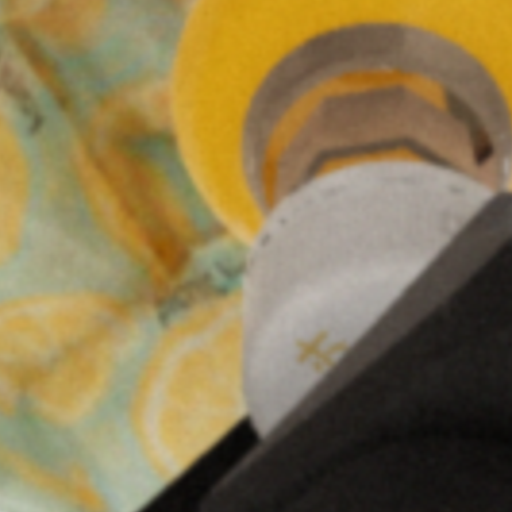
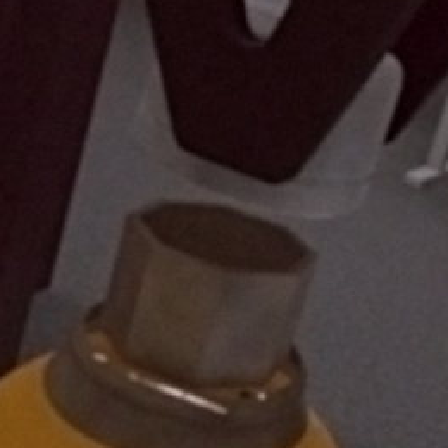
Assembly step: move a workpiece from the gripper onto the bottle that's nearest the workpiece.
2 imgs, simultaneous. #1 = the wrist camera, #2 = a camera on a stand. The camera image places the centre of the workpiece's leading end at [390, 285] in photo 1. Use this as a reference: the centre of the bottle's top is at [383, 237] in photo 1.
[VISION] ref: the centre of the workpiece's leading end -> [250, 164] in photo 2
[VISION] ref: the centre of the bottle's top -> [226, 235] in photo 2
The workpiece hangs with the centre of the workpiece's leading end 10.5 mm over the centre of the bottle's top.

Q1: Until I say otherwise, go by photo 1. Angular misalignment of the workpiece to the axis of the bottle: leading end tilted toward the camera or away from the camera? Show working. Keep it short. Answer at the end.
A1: Leading end at [390, 285]
10 mm back along its center line: [395, 339]
If it were straight, that would be at [393, 335]
The difference has a component of 4.7 px away from the camera
At about 8.23 px/mm, that's 4.7 / 8.23 = 0.6 mm
Its tail end leans asin(0.6 / 10) = 3° that way, so its leading end points toward the camera
=> toward
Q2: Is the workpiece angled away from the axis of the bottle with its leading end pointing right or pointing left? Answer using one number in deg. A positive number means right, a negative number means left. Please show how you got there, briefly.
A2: Leading end at [390, 285]
10 mm back along its center line: [395, 339]
If it were straight, that would be at [393, 335]
The difference has a component of 2.4 px right
At about 10.03 px/mm, that's 2.4 / 10.03 = 0.2 mm
Its tail end leans asin(0.2 / 10) = 1° that way, so its leading end points left
=> -1
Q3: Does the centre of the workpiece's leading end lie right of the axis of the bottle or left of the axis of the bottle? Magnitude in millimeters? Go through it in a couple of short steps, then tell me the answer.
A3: Leading end at [390, 285], bottle at [383, 237]
Gap along the axis ≈ 10.5 mm
Pushed straight on, it lands at [387, 239]
Its miss has a component of 4.3 px right
Scale that way ≈ 8.72 px/mm
Offset = 4.3 / 8.72 = 0.5 mm
=> right, 0.5 mm
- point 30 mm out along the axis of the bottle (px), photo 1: [391, 387]
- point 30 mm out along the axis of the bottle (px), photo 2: [286, 21]
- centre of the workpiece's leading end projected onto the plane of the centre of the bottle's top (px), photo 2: [230, 236]
